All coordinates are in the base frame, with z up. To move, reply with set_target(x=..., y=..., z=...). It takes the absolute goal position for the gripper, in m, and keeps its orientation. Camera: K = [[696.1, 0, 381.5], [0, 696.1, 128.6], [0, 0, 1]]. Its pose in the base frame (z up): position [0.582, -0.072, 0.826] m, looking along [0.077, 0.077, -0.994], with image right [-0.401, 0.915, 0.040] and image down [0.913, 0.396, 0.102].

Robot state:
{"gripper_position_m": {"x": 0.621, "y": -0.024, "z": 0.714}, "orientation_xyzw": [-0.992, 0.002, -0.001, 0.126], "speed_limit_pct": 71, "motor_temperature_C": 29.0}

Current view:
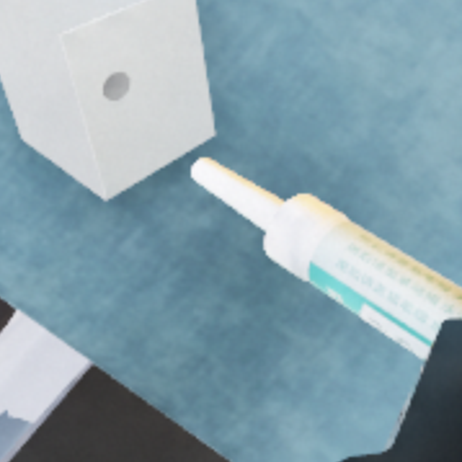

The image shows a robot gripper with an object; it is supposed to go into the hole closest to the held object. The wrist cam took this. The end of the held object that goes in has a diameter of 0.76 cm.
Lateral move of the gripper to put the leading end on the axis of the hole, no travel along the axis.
set_target(x=0.614, y=-0.023, z=0.713)
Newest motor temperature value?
29.0 C
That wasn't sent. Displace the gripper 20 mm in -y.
set_target(x=0.621, y=-0.044, z=0.714)
